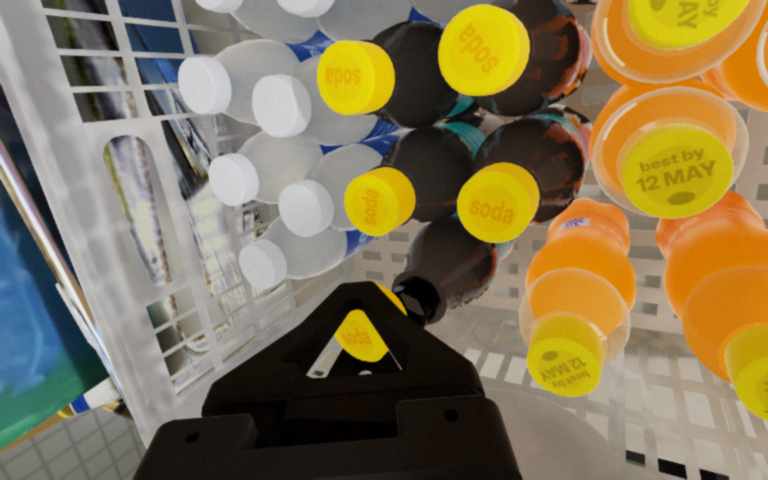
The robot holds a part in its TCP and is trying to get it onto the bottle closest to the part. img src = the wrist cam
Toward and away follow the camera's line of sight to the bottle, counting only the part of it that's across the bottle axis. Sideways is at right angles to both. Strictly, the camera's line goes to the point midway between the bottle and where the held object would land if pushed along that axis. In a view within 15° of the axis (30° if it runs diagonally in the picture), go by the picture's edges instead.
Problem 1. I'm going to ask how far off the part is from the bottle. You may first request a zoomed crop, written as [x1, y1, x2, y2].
[310, 230, 440, 360]
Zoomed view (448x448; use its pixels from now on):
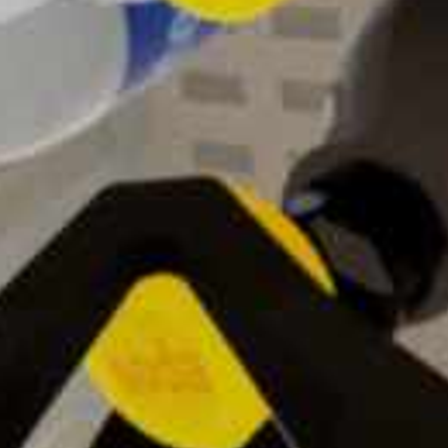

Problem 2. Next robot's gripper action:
Swing the part's tail end 10 degrees toward the camera, pivoting on its leading end. Move the part 8.8 mm right and 3.2 mm away from the camera. Then slide it straight on.
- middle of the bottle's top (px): [328, 284]
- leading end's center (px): [243, 275]
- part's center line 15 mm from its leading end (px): [173, 346]
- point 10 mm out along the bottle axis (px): [295, 321]
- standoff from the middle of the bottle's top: 14.1 mm
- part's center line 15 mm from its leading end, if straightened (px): [182, 335]
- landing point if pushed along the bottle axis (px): [293, 225]
